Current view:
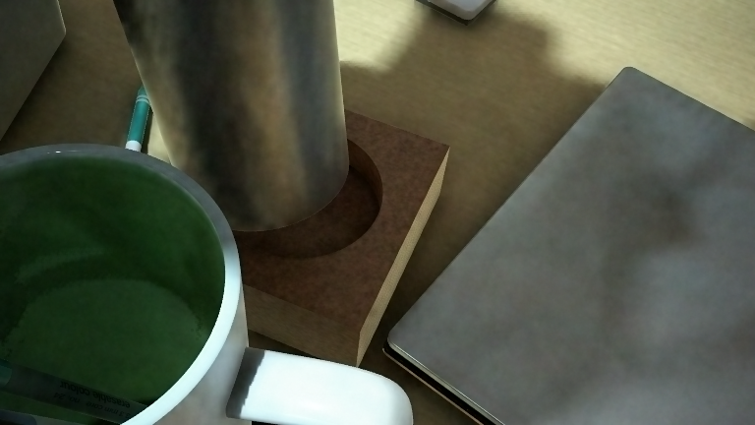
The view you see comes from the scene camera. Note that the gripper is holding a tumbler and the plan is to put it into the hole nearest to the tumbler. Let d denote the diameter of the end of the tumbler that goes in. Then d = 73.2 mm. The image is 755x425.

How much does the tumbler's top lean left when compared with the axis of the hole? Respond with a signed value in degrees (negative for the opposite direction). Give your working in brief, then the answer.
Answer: Leading end at x=265, y=173
50 mm back along its center line: x=244, y=77
If it were straight, that would be at x=260, y=90
The difference has a component of 16.2 px left
At about 2.62 px/mm, that's 16.2 / 2.62 = 6.2 mm
Its top leans asin(6.2 / 50) = 7° that way, so its leading end points right
Answer: 7
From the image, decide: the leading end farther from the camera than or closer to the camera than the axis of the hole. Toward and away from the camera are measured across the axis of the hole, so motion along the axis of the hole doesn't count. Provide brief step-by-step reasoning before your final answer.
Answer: Leading end at x=265, y=173, hole at x=299, y=188
Gap along the axis ≈ 13.1 mm
Pushed straight in, it lands at x=267, y=192
Its miss has a component of 3.3 px closer to the camera
Scale that way ≈ 1.75 px/mm
Offset = 3.3 / 1.75 = 1.9 mm
Answer: Closer
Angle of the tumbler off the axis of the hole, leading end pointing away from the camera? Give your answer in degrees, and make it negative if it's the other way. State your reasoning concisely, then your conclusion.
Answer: If it were straight, the tumbler would be seen about 40° from end-on
It's seen about 49° from end-on
Its top leans 49 - 40 = 9° farther from the camera, so its leading end points closer to the camera
Answer: -9
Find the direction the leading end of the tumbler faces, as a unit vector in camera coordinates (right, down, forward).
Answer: [0.07, 0.71, 0.70]
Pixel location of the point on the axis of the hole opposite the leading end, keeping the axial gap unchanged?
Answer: x=298, y=169
